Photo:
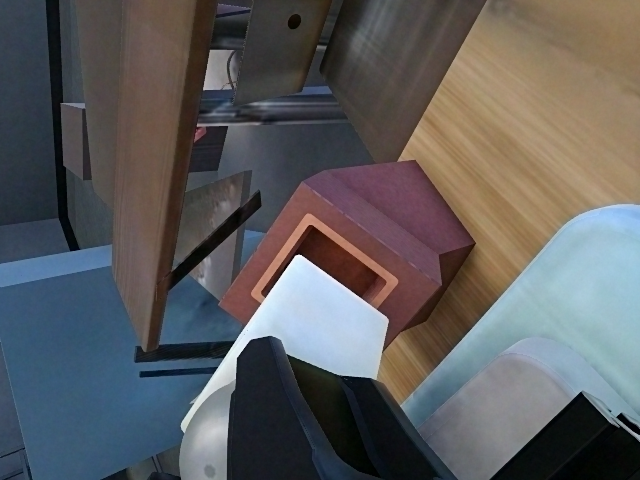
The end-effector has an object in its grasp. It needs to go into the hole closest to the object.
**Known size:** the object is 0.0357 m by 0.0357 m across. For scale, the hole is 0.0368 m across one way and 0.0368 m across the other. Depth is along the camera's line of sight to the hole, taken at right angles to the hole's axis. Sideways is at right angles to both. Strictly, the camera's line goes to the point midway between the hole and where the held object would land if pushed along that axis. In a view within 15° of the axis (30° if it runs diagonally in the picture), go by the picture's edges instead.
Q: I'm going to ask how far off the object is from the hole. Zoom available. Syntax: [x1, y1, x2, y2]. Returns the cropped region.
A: [220, 180, 480, 440]
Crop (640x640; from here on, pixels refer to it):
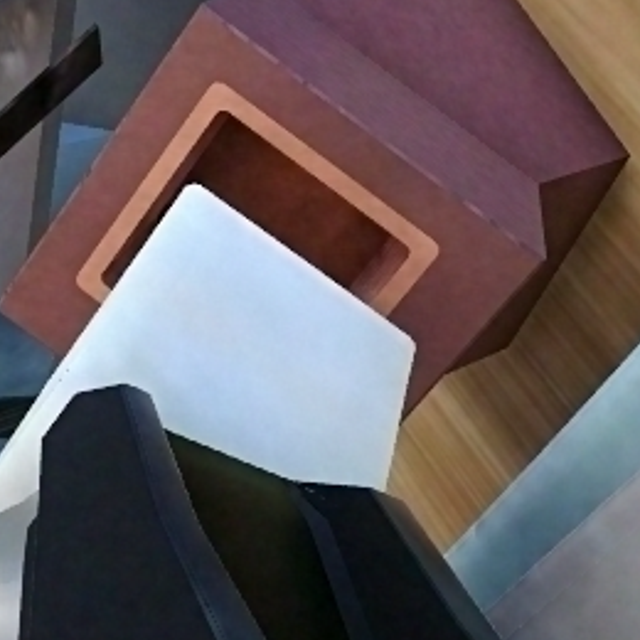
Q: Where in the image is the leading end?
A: (228, 361)
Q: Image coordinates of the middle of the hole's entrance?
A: (250, 266)
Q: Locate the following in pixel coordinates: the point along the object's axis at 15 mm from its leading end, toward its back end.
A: (208, 406)
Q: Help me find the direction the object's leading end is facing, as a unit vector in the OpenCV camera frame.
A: [0.14, -0.16, 0.98]
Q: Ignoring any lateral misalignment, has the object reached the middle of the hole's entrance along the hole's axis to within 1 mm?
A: no
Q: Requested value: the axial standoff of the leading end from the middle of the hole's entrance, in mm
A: 31 mm
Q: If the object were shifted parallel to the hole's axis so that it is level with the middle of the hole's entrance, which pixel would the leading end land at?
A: (273, 278)
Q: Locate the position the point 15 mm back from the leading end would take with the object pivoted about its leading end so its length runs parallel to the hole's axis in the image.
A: (200, 415)
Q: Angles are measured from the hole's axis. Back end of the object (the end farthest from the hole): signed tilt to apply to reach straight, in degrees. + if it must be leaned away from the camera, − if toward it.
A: 6°
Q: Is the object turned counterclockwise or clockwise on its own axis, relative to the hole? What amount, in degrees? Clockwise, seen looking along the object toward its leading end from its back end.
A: counterclockwise, 1 deg
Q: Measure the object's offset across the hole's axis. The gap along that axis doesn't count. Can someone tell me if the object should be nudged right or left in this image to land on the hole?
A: It should be nudged left.
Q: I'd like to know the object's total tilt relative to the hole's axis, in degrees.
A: 7 deg
